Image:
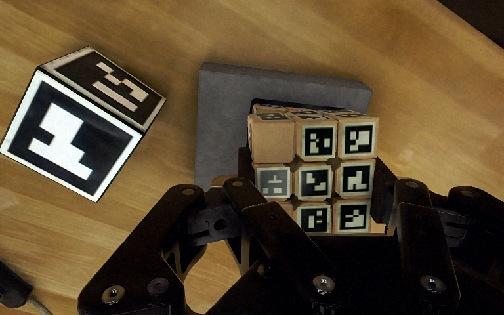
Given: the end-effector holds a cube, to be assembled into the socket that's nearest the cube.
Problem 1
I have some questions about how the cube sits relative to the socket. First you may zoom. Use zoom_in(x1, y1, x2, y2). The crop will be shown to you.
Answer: zoom_in(170, 50, 400, 280)
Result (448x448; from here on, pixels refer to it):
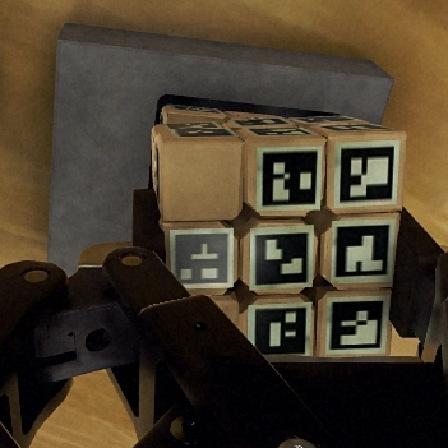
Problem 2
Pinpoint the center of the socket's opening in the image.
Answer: [237, 189]
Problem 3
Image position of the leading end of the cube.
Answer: [240, 200]
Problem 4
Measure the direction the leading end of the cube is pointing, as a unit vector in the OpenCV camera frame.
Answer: [-0.02, -0.25, 0.97]
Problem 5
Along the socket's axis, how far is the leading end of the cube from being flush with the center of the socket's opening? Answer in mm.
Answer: 9.9 mm
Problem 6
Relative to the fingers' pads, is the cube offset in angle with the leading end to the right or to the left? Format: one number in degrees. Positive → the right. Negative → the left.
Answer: 0
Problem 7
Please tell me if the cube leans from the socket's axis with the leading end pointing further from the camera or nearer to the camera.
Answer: Further
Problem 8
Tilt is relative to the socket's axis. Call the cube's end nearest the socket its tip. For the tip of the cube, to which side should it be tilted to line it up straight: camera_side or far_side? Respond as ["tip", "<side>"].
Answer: ["tip", "camera_side"]
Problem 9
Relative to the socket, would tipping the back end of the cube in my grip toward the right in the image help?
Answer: No
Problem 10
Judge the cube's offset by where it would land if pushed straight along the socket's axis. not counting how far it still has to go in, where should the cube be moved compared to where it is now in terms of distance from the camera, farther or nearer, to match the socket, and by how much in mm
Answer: farther, 1.0 mm
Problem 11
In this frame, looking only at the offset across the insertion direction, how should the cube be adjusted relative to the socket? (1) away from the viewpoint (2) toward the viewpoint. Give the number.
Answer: 1
